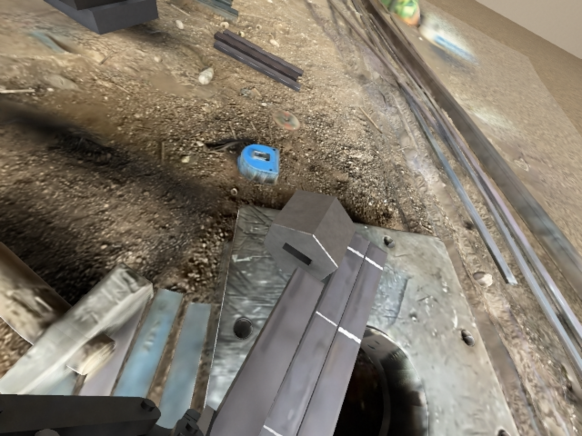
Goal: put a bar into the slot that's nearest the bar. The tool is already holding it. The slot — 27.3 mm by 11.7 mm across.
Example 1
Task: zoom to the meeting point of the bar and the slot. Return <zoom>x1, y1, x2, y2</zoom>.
<zoom>200, 210, 390, 400</zoom>
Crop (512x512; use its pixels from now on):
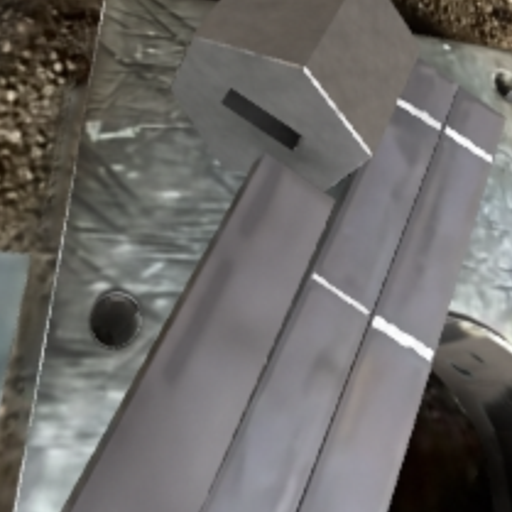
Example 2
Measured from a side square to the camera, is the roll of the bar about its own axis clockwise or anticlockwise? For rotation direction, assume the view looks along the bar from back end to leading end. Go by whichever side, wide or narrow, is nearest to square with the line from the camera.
Clockwise
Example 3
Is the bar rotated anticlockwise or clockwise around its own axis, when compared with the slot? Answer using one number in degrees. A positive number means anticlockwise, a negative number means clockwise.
-4
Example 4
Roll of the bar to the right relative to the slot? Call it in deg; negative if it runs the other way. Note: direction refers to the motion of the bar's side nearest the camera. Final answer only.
4
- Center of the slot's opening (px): [262, 120]
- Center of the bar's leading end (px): [295, 179]
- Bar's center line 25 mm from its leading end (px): [257, 256]
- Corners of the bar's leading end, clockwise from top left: [254, 159], [266, 150], [336, 199], [322, 206]
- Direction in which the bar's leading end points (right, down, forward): [0.45, -0.67, 0.59]
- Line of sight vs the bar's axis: 64°
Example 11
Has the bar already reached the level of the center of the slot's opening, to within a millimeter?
No
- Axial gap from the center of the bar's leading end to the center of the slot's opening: 12 mm
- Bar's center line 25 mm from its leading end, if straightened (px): [255, 255]
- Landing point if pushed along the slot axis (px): [311, 147]
